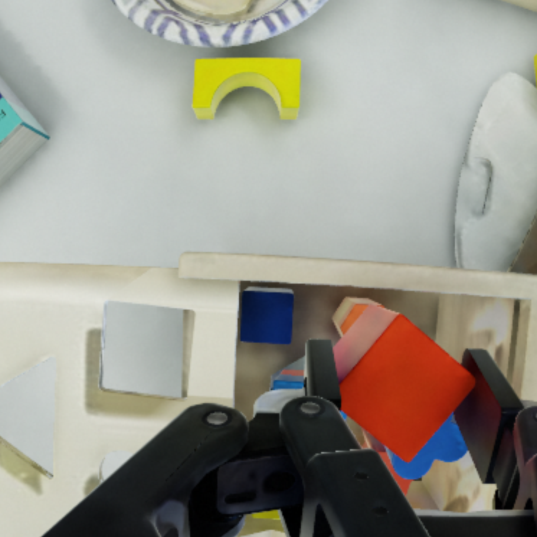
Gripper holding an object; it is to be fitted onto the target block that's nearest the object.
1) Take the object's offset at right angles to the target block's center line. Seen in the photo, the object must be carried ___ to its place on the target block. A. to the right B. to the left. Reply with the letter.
A
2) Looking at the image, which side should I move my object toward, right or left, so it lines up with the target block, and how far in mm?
Right, 9 mm
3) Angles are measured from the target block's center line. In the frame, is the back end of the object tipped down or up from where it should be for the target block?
up
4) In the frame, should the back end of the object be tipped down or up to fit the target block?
down
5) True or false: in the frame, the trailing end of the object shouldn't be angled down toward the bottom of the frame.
False
